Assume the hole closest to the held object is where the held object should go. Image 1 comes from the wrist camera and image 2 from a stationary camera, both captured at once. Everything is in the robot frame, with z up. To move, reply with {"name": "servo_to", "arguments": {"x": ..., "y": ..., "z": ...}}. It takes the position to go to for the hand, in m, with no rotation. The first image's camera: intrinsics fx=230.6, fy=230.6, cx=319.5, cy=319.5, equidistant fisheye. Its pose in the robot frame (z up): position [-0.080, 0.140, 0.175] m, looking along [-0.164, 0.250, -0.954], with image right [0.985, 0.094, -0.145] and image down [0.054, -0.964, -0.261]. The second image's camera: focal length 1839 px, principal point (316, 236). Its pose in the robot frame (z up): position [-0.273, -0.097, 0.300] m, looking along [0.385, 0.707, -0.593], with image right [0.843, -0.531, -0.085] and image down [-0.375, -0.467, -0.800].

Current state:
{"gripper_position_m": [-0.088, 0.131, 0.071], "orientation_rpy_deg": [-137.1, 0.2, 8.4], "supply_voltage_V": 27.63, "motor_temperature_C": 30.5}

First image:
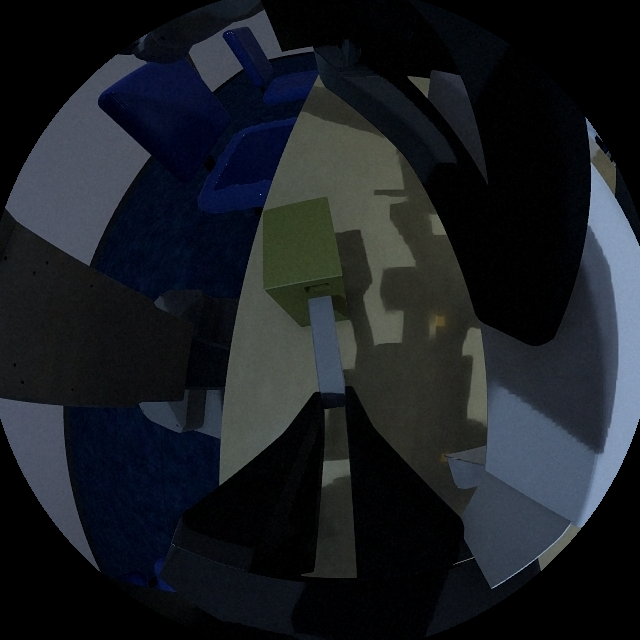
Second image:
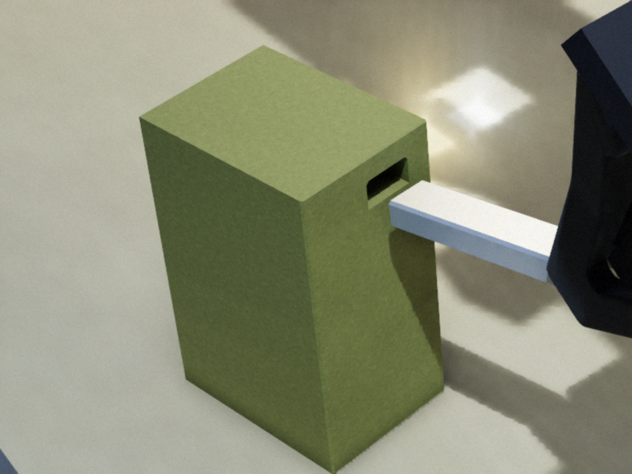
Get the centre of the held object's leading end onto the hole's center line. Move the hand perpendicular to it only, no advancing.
{"name": "servo_to", "arguments": {"x": -0.088, "y": 0.131, "z": 0.074}}
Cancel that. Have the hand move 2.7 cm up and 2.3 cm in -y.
{"name": "servo_to", "arguments": {"x": -0.088, "y": 0.108, "z": 0.098}}
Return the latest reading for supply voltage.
27.63 V
